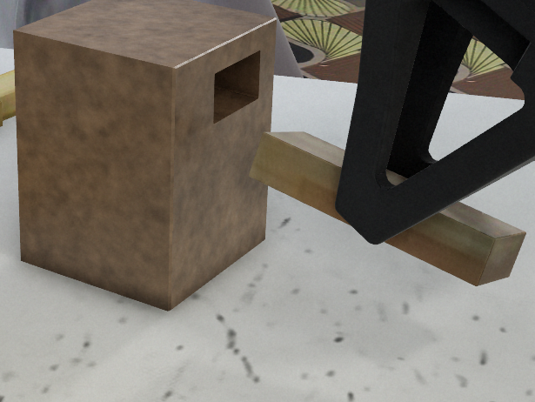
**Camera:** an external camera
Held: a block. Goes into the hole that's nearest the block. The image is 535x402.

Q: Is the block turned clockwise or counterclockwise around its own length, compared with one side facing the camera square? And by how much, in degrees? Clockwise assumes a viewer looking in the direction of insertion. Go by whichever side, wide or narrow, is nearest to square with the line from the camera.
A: 13° counterclockwise
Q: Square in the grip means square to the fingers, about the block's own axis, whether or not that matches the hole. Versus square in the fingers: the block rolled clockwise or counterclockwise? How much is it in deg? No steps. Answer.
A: 6° clockwise
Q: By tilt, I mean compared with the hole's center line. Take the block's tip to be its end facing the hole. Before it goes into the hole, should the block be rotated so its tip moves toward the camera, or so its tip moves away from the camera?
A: It should be rotated so its tip moves toward the camera.
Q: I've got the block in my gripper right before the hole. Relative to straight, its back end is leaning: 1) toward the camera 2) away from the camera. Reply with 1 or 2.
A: 1
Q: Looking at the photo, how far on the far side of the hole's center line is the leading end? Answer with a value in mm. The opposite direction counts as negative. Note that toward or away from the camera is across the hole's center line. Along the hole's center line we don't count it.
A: -0.7
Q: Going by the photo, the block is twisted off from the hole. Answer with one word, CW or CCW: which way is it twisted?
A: CW
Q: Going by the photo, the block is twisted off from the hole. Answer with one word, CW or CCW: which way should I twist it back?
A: CCW
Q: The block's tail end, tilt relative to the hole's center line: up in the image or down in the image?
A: Down
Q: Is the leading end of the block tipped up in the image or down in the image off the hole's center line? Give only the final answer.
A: Up
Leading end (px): (276, 153)
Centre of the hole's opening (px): (237, 86)
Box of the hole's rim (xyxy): [213, 49, 260, 124]
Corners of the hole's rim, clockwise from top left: (214, 73), (260, 49), (258, 98), (213, 124)
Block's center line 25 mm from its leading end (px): (355, 189)
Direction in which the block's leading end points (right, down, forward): [-0.78, -0.39, 0.49]
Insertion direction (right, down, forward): [-0.85, -0.24, 0.48]
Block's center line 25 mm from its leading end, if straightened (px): (361, 175)
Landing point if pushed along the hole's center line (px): (222, 139)
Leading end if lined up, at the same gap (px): (291, 99)
